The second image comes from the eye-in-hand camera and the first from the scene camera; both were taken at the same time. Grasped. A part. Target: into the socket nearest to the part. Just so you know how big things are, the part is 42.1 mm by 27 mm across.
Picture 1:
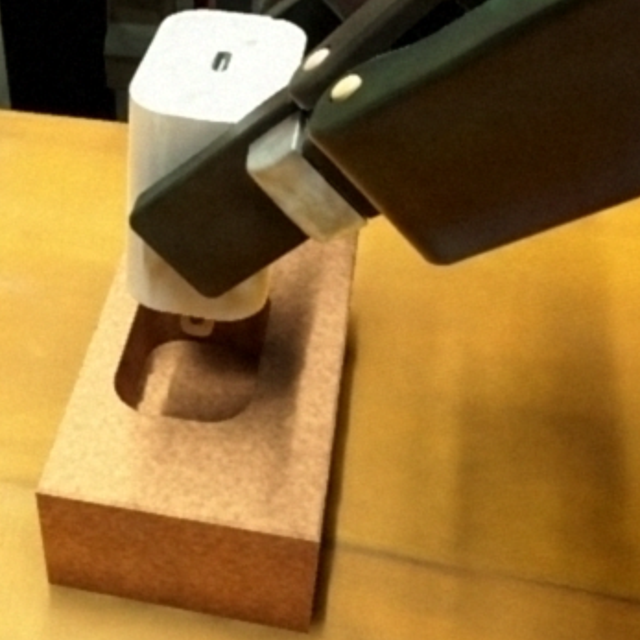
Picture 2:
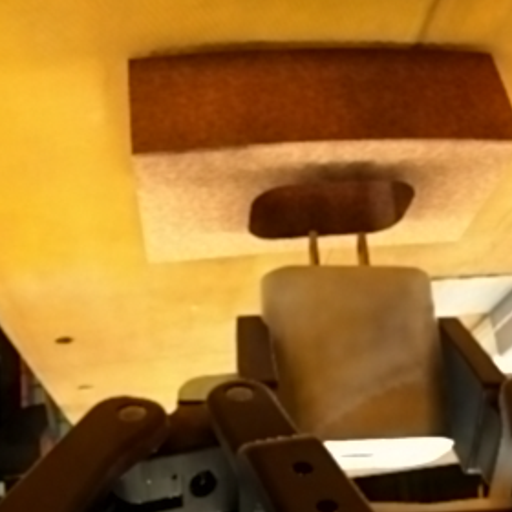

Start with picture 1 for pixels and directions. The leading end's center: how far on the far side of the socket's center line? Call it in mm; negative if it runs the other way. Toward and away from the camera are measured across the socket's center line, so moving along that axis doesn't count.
-0.1
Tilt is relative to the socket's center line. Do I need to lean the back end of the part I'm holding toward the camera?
Yes.
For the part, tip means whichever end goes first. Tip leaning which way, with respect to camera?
Toward the camera.
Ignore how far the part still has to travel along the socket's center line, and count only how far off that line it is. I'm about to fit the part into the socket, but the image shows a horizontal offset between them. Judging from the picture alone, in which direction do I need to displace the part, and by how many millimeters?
Left, 1.5 mm.
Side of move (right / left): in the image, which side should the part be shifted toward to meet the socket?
Left
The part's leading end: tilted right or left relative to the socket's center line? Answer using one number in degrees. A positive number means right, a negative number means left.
-3
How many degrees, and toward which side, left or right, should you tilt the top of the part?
3 degrees, left
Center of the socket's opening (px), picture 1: (194, 341)
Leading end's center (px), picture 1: (202, 314)
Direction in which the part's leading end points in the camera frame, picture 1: [-0.01, 0.81, 0.58]
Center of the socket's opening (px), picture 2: (330, 211)
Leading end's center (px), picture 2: (336, 234)
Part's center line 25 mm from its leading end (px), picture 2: (345, 323)
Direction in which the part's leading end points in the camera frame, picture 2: [-0.04, -0.95, 0.31]
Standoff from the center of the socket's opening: 7.9 mm
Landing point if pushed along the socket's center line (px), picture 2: (331, 208)
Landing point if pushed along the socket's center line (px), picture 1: (202, 341)
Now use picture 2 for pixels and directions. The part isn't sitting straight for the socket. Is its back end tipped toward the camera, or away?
Toward
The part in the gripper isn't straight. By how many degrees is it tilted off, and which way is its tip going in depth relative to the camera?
4°, tip away from the camera
